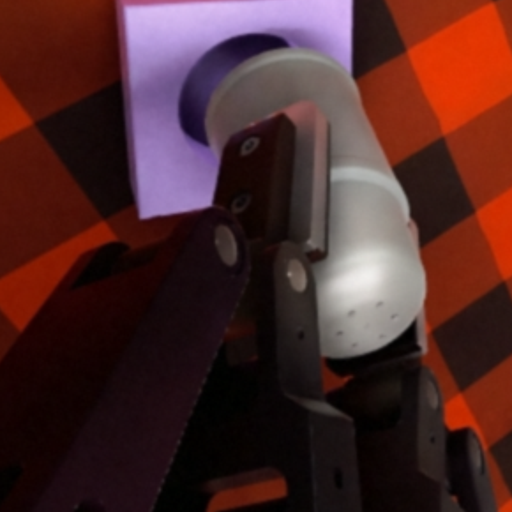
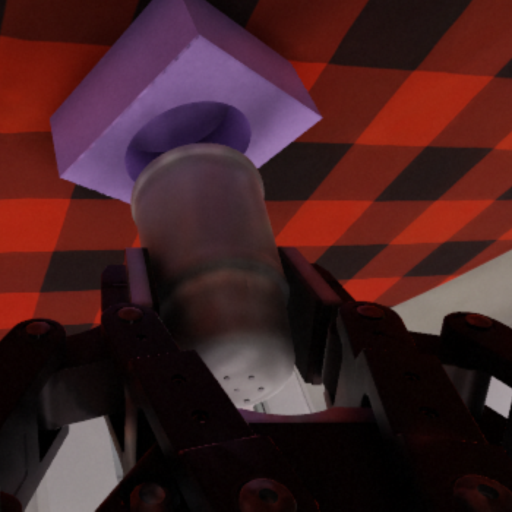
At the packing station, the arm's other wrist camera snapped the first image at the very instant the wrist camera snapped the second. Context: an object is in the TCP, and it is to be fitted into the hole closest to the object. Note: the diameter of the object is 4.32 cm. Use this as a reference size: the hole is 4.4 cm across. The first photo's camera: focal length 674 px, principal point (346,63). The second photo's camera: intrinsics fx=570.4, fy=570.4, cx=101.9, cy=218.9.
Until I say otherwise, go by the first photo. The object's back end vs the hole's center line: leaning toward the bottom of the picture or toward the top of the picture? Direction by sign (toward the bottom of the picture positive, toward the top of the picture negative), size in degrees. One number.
+16
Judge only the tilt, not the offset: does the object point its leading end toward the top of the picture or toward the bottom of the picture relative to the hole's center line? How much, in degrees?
16° up
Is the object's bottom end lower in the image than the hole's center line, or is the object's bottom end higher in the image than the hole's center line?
Higher
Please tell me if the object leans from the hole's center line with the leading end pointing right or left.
Right
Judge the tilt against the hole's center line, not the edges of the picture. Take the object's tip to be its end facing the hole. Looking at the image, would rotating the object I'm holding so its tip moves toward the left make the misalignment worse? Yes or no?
No
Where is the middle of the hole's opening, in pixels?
(253,104)
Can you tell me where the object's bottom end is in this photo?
(283,113)
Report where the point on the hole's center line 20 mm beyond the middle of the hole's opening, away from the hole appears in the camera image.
(272,126)
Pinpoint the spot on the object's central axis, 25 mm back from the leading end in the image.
(305,169)
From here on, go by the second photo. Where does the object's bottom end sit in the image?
(195,197)
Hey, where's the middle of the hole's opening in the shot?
(187,150)
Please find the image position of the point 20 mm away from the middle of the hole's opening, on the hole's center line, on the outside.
(204,196)
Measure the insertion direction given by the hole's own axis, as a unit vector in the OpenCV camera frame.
[-0.17, -0.79, 0.58]
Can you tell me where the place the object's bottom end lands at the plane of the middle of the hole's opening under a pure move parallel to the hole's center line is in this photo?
(182,160)
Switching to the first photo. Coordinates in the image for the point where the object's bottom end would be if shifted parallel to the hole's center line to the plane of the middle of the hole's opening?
(267,97)
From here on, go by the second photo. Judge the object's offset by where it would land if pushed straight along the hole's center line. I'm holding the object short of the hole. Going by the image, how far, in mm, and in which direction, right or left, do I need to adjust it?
3 mm, right
